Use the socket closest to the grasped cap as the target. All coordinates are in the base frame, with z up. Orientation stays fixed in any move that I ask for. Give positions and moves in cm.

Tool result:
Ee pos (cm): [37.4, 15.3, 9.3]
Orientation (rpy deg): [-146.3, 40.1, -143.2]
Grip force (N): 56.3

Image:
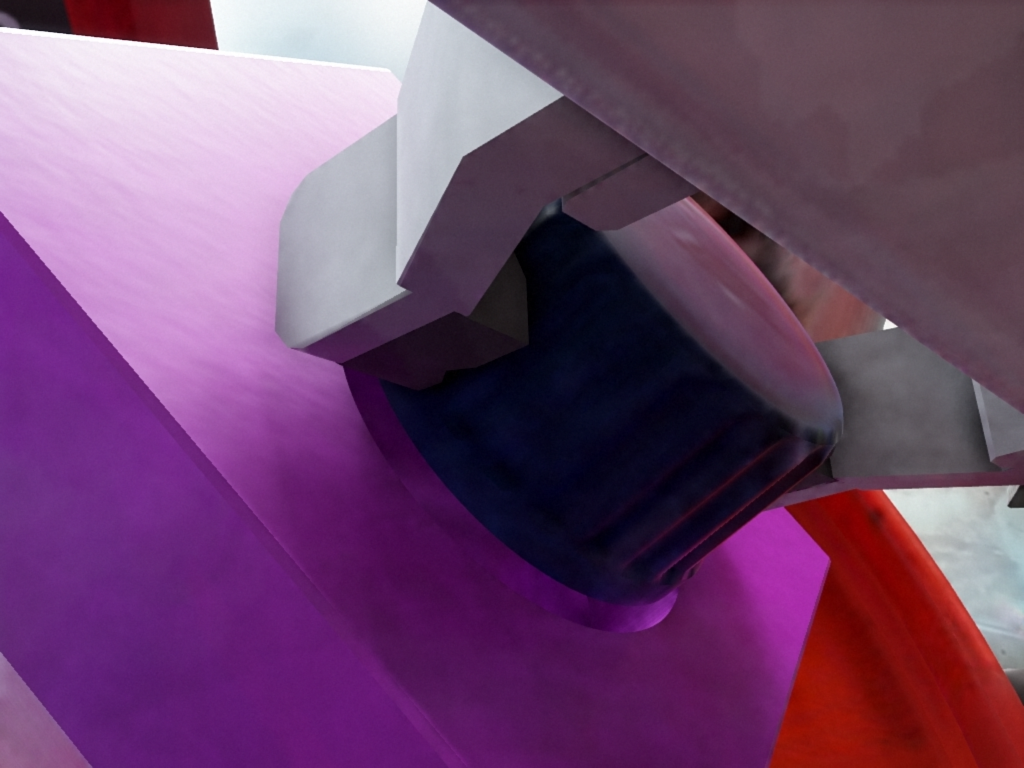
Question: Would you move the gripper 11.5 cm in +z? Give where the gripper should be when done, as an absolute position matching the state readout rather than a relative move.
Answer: [37.4, 15.3, 20.8]
